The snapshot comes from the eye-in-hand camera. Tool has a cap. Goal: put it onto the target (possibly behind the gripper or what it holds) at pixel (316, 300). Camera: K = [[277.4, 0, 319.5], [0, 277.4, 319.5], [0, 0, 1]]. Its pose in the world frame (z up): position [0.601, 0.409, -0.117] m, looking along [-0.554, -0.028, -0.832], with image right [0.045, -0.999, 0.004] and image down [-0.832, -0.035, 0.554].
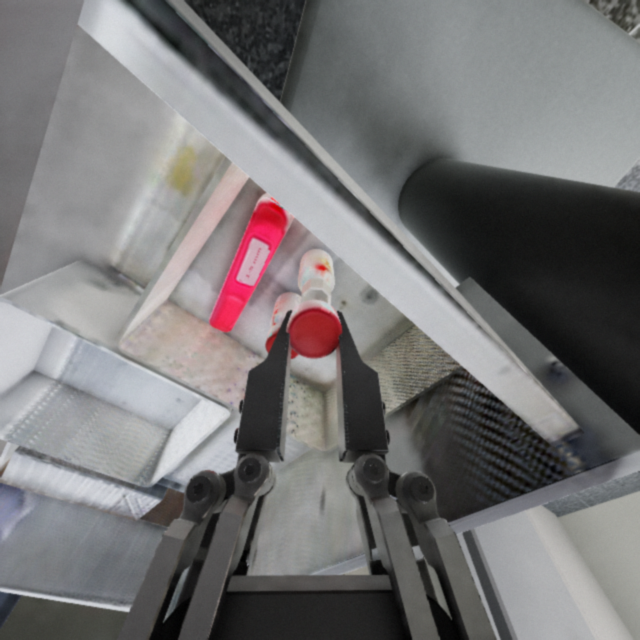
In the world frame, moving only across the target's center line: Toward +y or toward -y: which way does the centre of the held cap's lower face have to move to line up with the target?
-y

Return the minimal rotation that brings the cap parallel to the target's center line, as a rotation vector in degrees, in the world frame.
[0, -16, 0]

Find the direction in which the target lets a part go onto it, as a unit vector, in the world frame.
[0.00, 0.00, -1.00]

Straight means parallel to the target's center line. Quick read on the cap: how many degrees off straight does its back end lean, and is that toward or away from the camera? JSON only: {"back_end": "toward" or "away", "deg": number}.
{"back_end": "toward", "deg": 16}

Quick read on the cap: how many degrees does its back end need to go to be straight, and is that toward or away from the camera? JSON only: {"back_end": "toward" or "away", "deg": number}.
{"back_end": "away", "deg": 16}

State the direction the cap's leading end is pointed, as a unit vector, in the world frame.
[-0.28, 0.00, -0.96]

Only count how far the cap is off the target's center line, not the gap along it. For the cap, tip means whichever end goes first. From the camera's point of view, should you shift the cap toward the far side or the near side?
The far side

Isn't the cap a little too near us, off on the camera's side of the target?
Yes

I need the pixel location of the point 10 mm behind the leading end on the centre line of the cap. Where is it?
(314,331)

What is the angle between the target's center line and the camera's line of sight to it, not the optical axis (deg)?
30

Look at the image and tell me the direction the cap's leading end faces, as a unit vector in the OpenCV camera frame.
[-0.02, -0.30, 0.95]

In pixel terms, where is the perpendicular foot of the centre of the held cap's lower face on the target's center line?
(315,337)

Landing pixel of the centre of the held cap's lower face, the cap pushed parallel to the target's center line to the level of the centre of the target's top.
(315,289)
